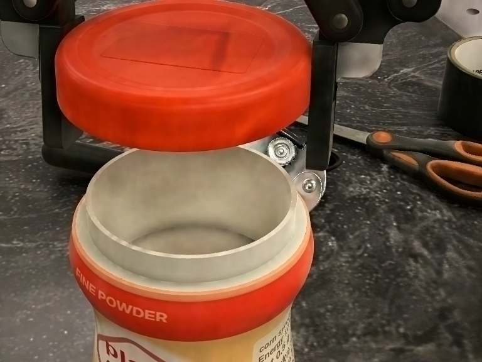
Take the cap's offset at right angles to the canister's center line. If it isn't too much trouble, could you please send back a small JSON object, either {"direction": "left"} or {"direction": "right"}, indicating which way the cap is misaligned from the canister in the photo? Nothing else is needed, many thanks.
{"direction": "left"}

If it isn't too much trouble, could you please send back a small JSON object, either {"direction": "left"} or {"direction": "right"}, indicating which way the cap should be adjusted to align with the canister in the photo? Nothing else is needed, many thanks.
{"direction": "right"}

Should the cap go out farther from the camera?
No
